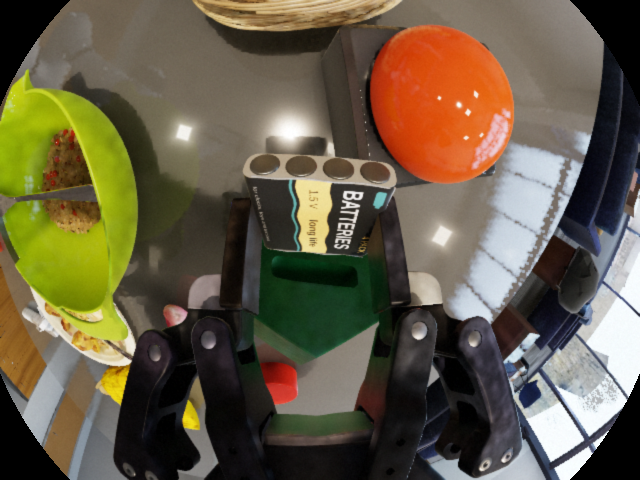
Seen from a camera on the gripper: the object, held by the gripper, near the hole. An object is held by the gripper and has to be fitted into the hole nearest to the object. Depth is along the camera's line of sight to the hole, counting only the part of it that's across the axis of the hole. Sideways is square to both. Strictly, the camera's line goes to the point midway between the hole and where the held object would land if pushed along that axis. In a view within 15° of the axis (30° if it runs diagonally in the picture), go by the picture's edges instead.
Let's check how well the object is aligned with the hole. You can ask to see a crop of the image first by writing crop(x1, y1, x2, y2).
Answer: crop(230, 140, 440, 350)
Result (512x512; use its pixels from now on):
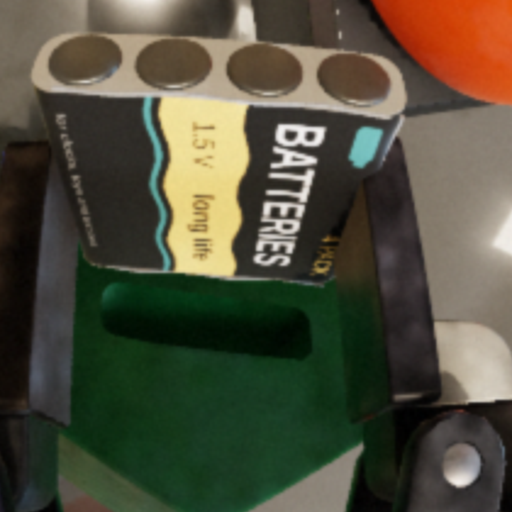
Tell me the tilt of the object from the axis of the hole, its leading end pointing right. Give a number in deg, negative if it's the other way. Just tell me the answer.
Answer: 11
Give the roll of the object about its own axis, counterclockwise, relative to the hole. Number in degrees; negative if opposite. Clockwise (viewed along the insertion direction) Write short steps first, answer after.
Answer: Across its leading end, its midline runs from [85, 241] to [336, 261]
Matched to the hole, that would run from [84, 248] to [335, 254]
So it's rolled about 4° clockwise
Final answer: -4
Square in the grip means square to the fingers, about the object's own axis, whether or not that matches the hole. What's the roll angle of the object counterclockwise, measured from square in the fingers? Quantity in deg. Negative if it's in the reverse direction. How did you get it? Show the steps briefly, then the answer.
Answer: Across its leading end, its midline runs from [85, 241] to [336, 261]
Square in the fingers, that would run from [83, 251] to [335, 250]
So it's rolled about 5° clockwise
Final answer: -5
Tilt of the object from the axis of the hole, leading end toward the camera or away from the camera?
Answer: Away
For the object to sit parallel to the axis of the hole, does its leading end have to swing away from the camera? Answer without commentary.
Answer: No
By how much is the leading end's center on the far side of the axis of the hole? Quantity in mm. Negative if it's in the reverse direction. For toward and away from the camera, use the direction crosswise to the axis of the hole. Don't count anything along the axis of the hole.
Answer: -2.9
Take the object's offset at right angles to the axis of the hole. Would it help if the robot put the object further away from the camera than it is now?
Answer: Yes
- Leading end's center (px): [210, 251]
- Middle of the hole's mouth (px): [210, 322]
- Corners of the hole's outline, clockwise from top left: [104, 279], [308, 308], [313, 361], [98, 335]
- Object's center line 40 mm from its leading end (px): [218, 82]
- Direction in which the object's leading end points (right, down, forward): [-0.04, 0.52, 0.85]
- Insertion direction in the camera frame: [-0.28, 0.56, 0.78]
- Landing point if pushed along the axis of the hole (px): [178, 318]
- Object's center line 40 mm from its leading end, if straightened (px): [294, 76]
